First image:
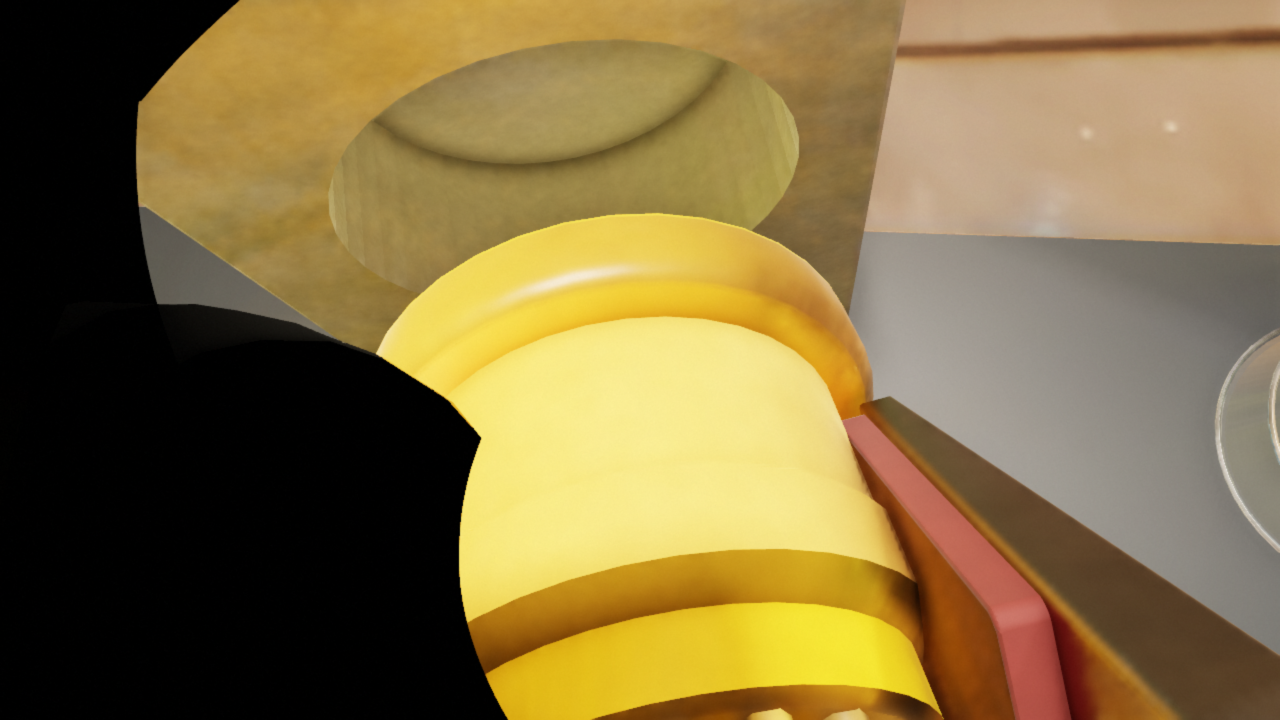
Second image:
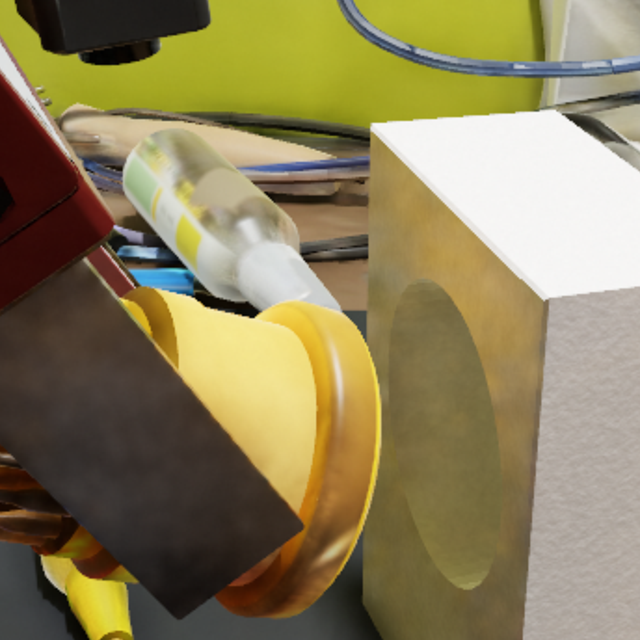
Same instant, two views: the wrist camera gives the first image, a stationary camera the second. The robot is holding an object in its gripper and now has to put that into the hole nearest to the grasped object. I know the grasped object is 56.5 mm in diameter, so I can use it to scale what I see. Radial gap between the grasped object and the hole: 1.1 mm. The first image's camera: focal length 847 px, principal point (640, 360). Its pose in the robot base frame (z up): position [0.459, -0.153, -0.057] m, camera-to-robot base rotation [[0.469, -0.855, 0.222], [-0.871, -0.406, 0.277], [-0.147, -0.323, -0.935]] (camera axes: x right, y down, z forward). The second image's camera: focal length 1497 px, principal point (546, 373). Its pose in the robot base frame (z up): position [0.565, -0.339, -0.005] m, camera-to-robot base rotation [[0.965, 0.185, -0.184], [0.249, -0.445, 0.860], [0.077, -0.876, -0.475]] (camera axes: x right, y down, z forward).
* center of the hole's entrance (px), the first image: (572, 205)
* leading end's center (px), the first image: (615, 397)
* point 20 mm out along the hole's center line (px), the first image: (598, 348)
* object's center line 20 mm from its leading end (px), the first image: (642, 544)
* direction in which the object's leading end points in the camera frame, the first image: [-0.16, -0.72, 0.67]
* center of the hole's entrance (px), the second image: (440, 433)
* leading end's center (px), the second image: (305, 462)
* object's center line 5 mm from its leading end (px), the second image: (280, 458)
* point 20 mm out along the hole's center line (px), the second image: (337, 450)
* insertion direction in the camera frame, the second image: [0.91, -0.14, 0.40]
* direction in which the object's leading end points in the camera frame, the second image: [0.79, 0.18, 0.58]
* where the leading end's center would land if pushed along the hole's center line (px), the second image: (441, 440)
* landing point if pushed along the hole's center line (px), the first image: (579, 207)
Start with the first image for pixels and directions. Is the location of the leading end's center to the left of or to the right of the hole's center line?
right
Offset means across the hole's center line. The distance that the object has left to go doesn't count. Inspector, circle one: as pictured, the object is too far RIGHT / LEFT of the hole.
Right
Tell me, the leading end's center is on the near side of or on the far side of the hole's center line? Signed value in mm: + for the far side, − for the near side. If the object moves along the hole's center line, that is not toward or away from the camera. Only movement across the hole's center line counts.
+0.9
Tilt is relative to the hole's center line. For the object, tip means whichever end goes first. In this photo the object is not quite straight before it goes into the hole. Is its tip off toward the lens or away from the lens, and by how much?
Away from the lens, 22°
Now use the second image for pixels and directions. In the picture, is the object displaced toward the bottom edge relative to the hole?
Yes
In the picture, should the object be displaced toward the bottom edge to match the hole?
No
